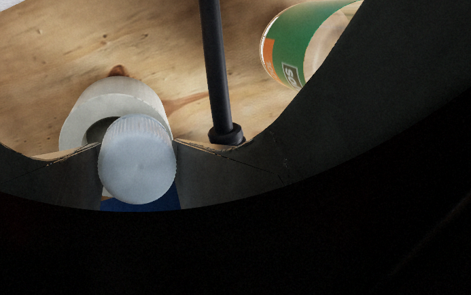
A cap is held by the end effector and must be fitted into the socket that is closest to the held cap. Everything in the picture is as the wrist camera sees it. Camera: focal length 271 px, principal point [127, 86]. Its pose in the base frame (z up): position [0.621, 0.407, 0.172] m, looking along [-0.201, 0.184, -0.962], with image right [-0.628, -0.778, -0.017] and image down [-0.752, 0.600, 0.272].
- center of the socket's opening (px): [116, 149]
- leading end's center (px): [136, 145]
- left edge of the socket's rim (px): [81, 147]
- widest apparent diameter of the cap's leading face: 67 px
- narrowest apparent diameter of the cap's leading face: 63 px
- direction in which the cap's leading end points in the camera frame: [0.03, -0.18, 0.98]
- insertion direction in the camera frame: [0.02, -0.27, 0.96]
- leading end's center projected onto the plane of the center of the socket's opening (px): [136, 143]
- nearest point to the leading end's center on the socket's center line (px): [115, 151]
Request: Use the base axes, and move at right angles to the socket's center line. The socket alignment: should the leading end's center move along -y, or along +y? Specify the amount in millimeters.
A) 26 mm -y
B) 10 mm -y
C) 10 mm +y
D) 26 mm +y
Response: C
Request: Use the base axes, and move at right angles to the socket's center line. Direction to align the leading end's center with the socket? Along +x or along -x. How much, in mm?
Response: +x, 4 mm
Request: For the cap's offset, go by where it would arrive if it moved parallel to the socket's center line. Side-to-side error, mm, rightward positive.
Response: 10 mm
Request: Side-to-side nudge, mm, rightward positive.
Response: -10 mm
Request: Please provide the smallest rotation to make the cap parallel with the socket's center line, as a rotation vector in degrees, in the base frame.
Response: [-3, -4, 0]
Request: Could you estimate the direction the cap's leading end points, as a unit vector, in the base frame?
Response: [-0.08, 0.05, -1.00]
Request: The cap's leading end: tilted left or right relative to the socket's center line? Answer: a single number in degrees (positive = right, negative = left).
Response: 1
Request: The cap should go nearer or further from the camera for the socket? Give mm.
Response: Further, 3 mm.
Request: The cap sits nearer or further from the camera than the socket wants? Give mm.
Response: Nearer, 3 mm.
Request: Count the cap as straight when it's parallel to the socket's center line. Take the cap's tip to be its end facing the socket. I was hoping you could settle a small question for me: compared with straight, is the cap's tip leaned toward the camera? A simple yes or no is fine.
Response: No
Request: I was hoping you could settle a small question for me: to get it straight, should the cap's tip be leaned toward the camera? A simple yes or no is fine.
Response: Yes
